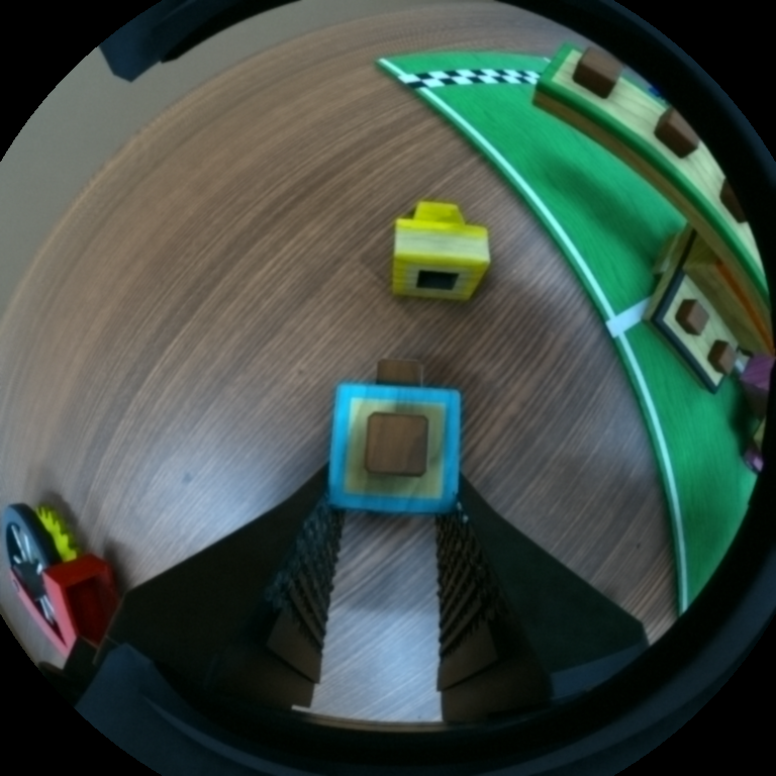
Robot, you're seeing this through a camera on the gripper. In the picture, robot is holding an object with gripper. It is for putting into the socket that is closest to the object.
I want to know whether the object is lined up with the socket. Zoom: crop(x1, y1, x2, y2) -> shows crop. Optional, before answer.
crop(190, 180, 620, 610)
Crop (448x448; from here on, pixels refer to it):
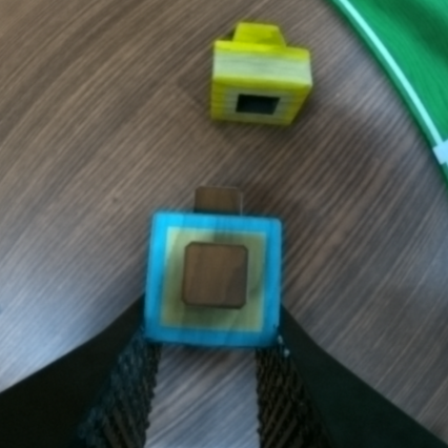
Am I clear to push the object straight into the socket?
Not yet. Swing the object's rear end 9° further from the camera, pivoting on its leading end. Move the object 12 mm to the right and 7 mm further from the camera. Then slide it straight in.
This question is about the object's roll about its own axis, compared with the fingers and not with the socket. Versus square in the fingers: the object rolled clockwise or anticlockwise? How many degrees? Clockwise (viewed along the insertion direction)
1° clockwise
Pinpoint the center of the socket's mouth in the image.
(256, 105)
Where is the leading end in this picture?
(218, 192)
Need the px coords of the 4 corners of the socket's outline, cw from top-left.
(238, 93), (280, 97), (272, 115), (234, 112)
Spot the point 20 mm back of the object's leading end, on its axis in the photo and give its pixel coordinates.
(214, 259)
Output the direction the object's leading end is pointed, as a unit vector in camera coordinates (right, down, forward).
[0.06, -0.96, 0.28]
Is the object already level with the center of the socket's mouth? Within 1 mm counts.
no
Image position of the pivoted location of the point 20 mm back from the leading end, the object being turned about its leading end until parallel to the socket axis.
(214, 260)
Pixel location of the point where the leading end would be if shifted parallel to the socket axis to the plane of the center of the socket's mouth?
(222, 94)
